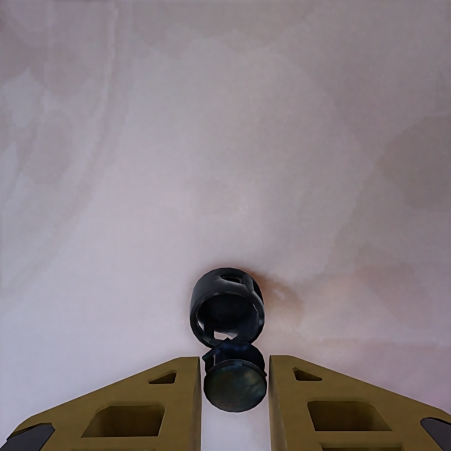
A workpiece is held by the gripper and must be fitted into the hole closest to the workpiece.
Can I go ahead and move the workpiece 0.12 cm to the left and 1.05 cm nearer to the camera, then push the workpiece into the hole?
Yes. It's already straight, so go ahead.
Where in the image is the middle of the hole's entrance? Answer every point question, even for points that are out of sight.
[227, 321]
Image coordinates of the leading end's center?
[234, 364]
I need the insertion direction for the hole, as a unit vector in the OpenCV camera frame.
[-0.01, -0.35, 0.94]
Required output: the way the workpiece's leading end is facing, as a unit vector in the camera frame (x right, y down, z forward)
[0.00, -0.38, 0.93]
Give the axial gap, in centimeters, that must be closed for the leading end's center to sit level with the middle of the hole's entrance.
0.08 cm
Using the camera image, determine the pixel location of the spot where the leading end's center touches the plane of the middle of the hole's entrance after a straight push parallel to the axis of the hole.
[234, 361]
